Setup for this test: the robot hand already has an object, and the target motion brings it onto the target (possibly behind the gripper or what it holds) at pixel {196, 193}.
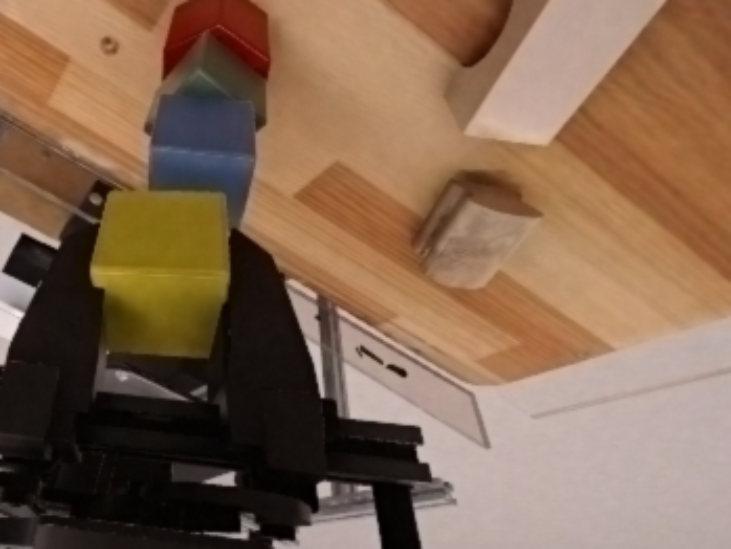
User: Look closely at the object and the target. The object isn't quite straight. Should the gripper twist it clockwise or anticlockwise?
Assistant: clockwise
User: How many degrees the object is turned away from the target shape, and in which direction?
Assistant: 4° counterclockwise
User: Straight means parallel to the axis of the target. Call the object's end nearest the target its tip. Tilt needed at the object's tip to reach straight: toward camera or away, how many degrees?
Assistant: Toward, 5°
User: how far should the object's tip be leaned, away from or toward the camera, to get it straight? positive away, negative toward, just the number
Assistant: -5°
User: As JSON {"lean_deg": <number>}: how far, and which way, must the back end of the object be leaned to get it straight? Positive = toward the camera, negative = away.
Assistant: {"lean_deg": -5}
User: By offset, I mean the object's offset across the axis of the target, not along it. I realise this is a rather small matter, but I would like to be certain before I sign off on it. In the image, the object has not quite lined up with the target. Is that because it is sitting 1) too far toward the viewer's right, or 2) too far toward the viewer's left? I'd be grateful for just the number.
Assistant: 2
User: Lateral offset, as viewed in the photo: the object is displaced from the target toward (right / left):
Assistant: Left
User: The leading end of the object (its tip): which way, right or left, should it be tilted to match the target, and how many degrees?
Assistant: Right, 4°
